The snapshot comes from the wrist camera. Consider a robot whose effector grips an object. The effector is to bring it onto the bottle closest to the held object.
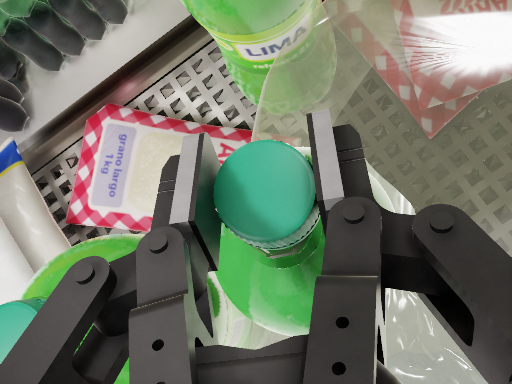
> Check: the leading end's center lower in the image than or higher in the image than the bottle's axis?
higher
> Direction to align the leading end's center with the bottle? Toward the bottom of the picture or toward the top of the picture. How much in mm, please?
down, 3.5 mm
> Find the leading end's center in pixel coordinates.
[273, 199]
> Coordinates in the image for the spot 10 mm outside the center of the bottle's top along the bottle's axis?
[268, 219]
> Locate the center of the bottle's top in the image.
[273, 222]
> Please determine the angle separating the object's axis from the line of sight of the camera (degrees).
14.5°
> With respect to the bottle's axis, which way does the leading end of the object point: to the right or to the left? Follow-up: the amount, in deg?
left, 0.3°
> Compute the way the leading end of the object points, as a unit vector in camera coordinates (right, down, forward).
[0.20, 0.20, 0.96]
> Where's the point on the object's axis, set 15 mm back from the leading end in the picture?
[264, 190]
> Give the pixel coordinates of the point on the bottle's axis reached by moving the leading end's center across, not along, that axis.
[256, 211]
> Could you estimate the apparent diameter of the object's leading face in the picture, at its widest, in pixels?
100 px
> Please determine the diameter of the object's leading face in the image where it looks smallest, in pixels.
97 px
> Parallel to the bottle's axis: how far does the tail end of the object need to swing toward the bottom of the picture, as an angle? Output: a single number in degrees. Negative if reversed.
1.9
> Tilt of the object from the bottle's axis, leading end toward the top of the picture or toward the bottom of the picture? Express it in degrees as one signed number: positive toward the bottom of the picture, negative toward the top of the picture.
1.9
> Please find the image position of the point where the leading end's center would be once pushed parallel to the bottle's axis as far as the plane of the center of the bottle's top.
[288, 212]
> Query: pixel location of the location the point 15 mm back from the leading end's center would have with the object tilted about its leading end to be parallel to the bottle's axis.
[263, 191]
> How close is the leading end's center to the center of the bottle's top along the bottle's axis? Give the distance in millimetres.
Unclear when looking along the axis: roughly 13 to 34 mm. A side view would help.
